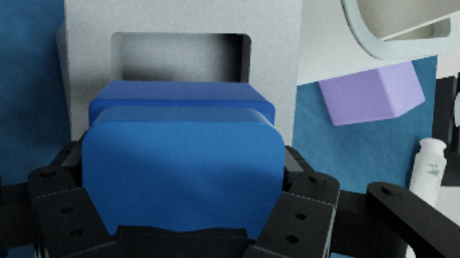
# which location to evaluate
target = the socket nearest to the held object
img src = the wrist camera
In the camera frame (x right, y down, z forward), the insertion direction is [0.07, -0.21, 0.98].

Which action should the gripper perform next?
Tilt the held object's back end 3 deg to the left, pivoting on its leading end. Shift the held object 2.6 mm to the left and 18.6 mm toward the viewer. Then slide it straight in.
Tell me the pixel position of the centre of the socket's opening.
(179, 101)
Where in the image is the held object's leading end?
(178, 150)
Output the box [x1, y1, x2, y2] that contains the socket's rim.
[110, 31, 251, 166]
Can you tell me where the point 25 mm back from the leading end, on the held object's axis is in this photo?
(179, 174)
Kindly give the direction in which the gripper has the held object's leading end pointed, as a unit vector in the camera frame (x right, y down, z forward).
[0.01, -0.19, 0.98]
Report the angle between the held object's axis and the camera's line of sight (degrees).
22
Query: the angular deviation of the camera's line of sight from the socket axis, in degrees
15
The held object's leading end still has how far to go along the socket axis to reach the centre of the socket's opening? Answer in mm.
Hard to tell at this size: roughly 13 to 32 mm. A closer look would settle it.
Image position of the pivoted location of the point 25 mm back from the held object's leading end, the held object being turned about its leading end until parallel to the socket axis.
(175, 175)
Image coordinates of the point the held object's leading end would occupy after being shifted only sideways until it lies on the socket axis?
(177, 111)
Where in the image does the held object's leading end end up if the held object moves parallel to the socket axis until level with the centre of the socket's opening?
(179, 136)
